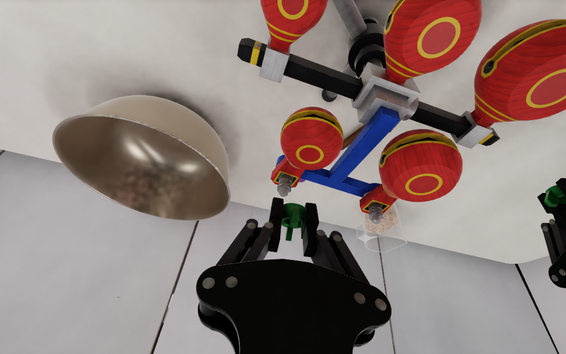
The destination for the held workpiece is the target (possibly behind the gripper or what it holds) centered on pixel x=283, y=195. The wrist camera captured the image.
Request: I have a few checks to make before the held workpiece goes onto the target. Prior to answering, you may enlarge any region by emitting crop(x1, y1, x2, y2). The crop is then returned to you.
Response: crop(240, 170, 340, 270)
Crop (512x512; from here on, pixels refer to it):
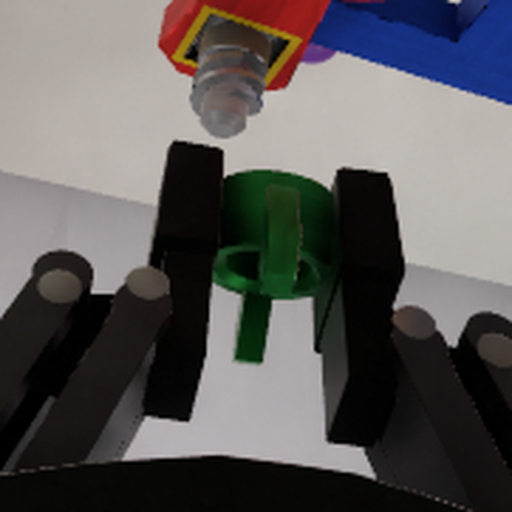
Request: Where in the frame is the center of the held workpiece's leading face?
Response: [274, 199]
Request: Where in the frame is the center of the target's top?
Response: [222, 130]
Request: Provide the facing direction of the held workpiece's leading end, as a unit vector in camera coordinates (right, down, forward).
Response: [0.12, -0.82, 0.56]
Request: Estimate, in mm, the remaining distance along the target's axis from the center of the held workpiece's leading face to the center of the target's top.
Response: 13.7 mm
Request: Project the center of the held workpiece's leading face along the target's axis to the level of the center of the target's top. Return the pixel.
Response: [282, 116]
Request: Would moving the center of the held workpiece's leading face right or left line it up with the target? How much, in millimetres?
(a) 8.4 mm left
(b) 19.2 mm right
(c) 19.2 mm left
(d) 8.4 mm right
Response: a
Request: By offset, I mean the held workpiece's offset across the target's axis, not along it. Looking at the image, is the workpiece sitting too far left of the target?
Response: No
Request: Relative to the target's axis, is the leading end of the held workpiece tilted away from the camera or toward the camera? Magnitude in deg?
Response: toward, 4°
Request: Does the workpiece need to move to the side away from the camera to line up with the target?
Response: Yes
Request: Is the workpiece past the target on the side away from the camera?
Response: No
